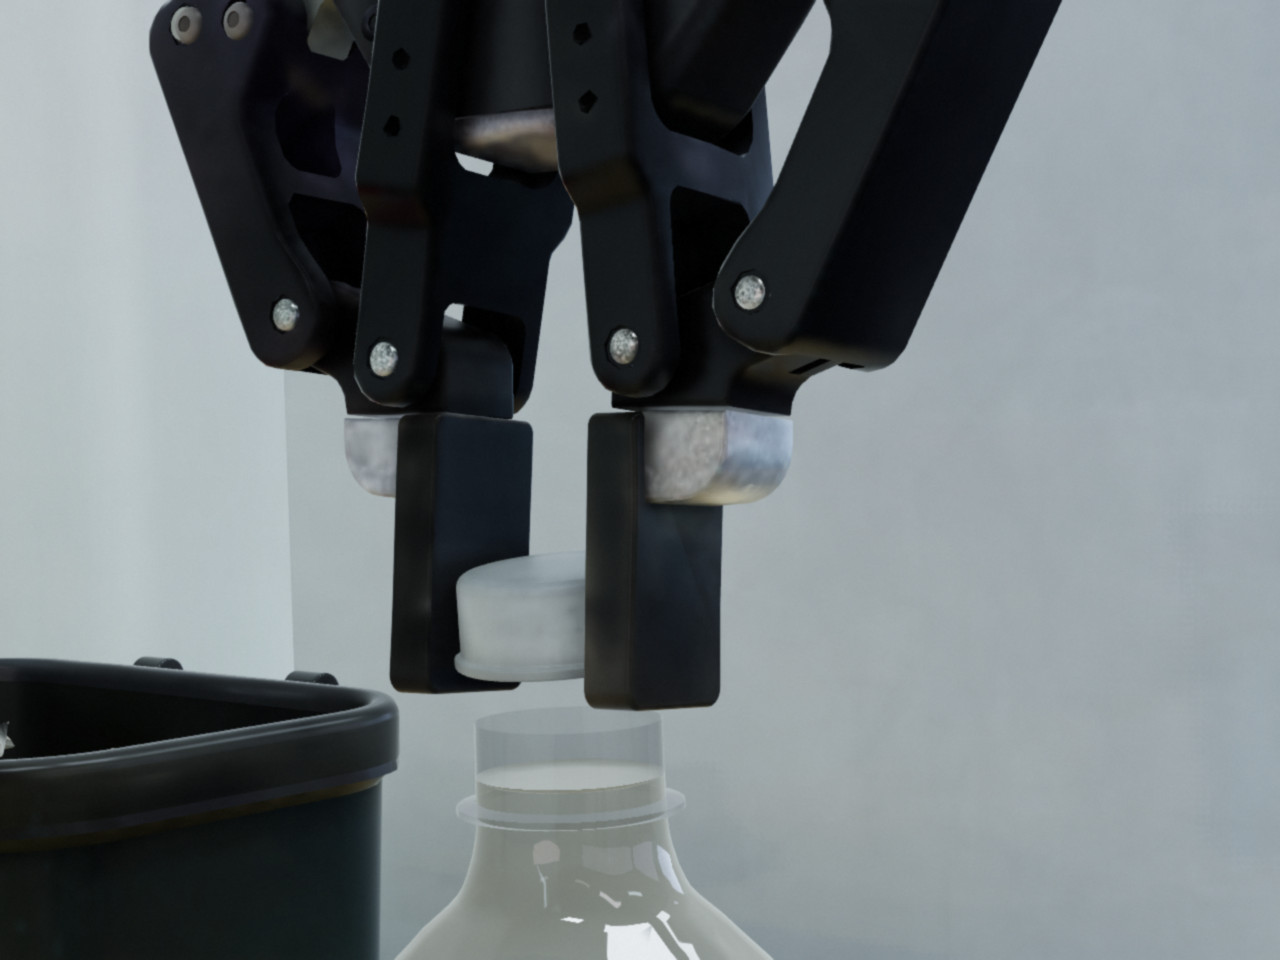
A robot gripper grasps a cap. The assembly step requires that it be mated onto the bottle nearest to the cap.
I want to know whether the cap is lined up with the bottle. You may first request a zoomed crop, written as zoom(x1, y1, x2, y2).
zoom(430, 500, 780, 850)
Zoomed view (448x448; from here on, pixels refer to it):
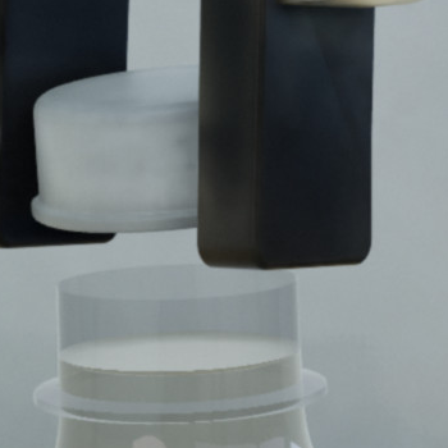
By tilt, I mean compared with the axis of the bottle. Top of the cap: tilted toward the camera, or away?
Toward
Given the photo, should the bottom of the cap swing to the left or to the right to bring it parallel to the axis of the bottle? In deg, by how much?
left, 3 degrees
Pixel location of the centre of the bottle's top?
[179, 350]
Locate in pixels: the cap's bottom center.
[172, 201]
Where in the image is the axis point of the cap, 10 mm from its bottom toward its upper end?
[164, 107]
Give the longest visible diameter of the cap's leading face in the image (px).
281 px
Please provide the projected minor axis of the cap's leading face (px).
56 px
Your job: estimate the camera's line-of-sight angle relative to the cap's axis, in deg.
79 degrees
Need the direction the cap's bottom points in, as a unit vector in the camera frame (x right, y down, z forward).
[0.09, 0.99, 0.13]
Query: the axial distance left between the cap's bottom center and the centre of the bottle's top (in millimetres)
15.6 mm
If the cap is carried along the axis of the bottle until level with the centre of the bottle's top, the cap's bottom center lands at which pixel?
[177, 350]
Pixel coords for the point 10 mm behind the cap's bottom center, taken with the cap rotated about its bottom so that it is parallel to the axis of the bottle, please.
[169, 106]
